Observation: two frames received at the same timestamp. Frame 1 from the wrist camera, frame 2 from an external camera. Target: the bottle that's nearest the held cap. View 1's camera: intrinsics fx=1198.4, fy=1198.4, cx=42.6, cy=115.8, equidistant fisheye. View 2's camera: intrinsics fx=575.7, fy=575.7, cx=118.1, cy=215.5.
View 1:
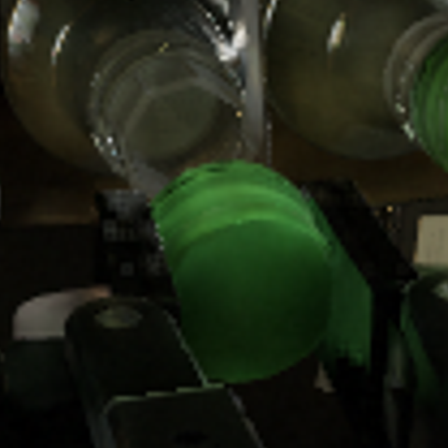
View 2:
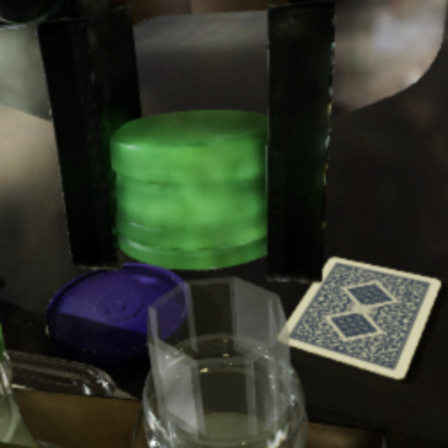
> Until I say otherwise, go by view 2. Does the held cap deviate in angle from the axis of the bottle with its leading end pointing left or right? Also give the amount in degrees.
left, 3°
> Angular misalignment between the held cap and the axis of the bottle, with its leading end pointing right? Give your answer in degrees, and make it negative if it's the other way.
-3
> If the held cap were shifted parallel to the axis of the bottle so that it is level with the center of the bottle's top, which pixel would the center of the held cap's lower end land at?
(201, 265)
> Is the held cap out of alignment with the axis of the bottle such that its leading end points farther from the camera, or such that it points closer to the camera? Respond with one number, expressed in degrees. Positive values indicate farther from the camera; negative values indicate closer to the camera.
-9
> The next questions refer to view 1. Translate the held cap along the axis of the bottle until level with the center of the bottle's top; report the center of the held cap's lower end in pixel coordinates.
(216, 227)
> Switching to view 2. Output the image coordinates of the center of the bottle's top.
(213, 317)
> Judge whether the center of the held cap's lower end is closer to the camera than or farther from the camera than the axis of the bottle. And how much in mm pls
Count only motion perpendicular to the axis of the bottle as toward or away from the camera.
farther, 13 mm
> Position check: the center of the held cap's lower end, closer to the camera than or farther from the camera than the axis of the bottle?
farther
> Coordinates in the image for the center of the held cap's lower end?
(198, 235)
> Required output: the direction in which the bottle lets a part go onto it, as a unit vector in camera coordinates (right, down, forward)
[0.15, 0.87, 0.47]
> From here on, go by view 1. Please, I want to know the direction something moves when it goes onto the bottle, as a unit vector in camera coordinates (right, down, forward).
[-0.06, -0.24, 0.97]
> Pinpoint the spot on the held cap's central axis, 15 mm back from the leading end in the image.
(244, 295)
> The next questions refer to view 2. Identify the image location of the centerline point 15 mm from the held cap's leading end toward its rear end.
(194, 141)
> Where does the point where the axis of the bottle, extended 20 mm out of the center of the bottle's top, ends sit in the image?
(202, 190)
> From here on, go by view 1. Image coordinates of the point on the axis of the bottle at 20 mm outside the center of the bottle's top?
(216, 187)
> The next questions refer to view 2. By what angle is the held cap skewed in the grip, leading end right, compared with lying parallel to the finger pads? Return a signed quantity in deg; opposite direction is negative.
0
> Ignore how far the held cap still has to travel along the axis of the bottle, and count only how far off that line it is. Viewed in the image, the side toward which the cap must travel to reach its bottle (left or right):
Right
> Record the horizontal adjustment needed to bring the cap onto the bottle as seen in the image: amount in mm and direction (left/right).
1 mm right
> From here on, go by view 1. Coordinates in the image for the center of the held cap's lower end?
(223, 240)
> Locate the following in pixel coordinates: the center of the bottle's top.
(189, 145)
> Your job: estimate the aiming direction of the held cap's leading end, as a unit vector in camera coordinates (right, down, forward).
[-0.05, -0.39, 0.92]
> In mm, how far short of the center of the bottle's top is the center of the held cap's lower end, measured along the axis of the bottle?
6 mm
